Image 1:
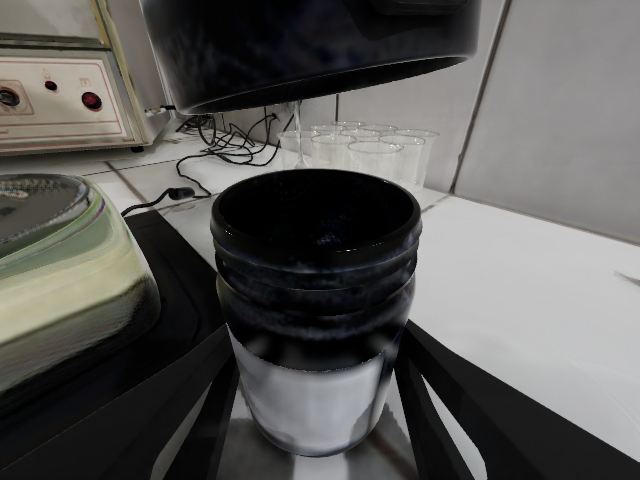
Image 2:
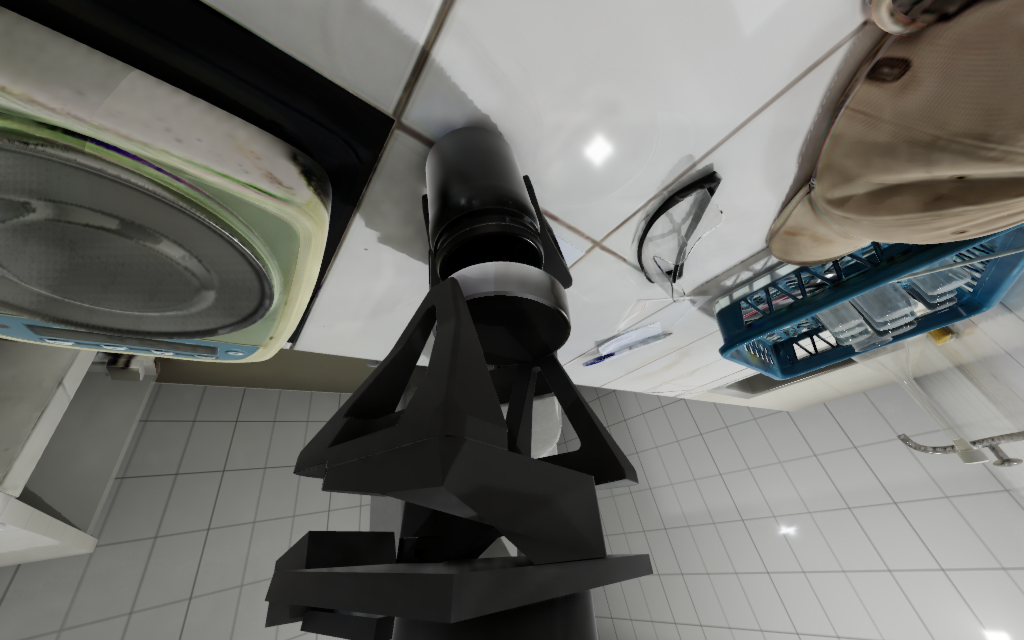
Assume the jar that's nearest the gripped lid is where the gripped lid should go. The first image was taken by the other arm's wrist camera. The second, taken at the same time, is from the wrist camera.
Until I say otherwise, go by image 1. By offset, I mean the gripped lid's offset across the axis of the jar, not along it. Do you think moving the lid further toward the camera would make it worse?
No
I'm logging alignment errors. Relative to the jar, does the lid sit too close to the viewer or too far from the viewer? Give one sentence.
It sits too far from the viewer.
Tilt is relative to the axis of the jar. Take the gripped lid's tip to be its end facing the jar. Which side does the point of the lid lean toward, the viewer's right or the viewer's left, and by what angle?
The viewer's right, 10°
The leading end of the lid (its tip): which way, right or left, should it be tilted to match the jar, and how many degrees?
Left, 10°
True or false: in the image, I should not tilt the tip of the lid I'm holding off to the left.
False
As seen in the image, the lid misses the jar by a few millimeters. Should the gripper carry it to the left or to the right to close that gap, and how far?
To the left, 1.1 mm
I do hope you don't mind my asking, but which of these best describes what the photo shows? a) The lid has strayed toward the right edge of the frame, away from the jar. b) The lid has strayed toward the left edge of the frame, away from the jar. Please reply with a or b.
a
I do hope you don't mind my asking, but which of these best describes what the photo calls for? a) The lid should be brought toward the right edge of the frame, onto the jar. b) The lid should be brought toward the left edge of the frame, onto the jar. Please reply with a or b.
b
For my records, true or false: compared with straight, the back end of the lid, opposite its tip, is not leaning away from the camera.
False
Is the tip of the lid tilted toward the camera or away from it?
toward
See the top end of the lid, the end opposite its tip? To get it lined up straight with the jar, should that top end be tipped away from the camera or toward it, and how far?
Toward the camera, 5 degrees.
